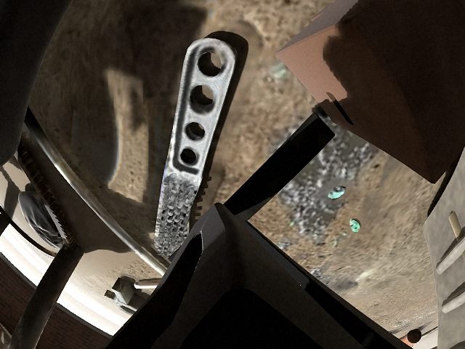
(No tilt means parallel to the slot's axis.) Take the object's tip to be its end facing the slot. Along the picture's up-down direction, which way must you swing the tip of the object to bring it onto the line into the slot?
Downward

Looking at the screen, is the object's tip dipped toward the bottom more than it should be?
No

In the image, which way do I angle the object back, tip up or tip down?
Tip down
